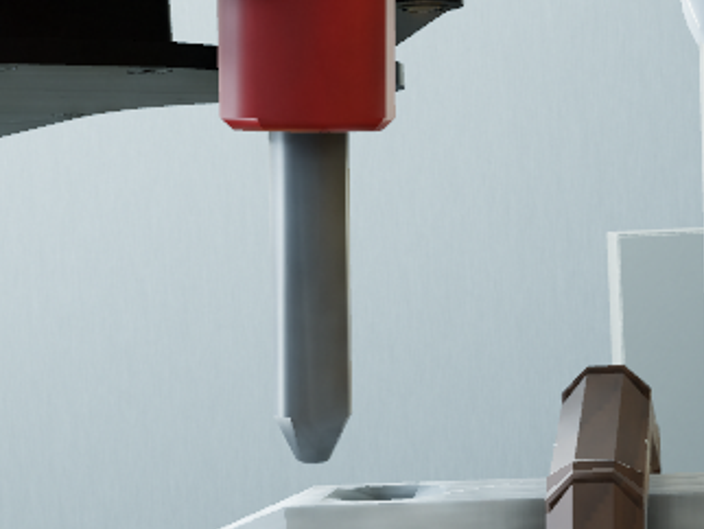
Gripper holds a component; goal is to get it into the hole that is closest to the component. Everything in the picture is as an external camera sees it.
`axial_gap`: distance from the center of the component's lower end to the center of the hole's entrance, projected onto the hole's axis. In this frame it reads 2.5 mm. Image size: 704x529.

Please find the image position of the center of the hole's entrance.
(386, 493)
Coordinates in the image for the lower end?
(313, 462)
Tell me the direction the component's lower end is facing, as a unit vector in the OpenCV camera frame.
[-0.01, 0.98, 0.19]
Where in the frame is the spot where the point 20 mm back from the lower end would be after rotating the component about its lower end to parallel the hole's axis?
(298, 214)
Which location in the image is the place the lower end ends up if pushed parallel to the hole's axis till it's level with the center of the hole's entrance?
(315, 492)
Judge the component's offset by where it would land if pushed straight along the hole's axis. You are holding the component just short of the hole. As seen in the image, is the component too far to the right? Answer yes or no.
No
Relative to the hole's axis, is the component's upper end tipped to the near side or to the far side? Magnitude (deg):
Near side, 3.5°
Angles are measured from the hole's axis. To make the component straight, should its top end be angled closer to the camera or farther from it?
It should be angled farther from the camera.
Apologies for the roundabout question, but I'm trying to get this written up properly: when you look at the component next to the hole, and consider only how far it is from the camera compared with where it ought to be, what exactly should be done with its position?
Move it closer to the camera
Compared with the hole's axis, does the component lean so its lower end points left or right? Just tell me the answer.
Left
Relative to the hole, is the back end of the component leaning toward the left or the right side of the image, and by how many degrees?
Toward the right side, 2.6 degrees
